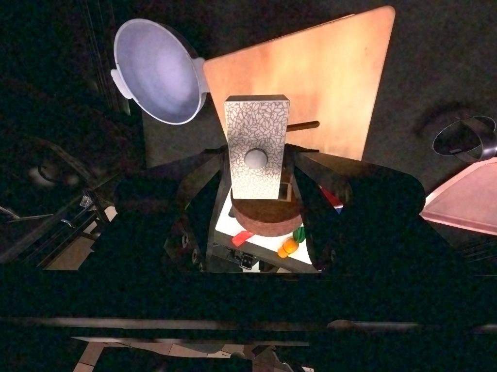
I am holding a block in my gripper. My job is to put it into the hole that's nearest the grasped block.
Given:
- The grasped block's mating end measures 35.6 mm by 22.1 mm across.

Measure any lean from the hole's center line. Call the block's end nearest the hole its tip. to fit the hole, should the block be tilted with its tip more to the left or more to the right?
right
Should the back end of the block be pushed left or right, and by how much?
Left, 3°
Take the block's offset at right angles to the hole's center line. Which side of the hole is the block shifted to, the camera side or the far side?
The camera side, 24 mm.
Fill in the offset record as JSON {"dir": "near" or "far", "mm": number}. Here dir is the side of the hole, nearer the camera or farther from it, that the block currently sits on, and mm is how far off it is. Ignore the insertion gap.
{"dir": "near", "mm": 24}
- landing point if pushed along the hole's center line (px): x=256, y=207
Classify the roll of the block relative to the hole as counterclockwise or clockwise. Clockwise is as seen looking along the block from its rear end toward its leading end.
counterclockwise
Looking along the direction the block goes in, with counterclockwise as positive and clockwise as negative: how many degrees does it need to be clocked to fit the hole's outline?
-10°
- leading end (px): x=255, y=190
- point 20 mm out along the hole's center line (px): x=269, y=174
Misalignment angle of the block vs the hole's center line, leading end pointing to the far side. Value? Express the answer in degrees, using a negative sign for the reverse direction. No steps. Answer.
-6
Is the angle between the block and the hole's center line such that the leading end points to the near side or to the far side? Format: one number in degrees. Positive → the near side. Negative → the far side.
6
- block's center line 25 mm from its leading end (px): x=255, y=164
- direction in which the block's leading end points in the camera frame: [0.01, 0.81, 0.58]
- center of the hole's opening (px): x=269, y=189
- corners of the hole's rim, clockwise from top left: x=253, y=181, x=287, y=184, x=287, y=199, x=249, y=196
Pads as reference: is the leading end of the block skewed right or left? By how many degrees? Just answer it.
0°
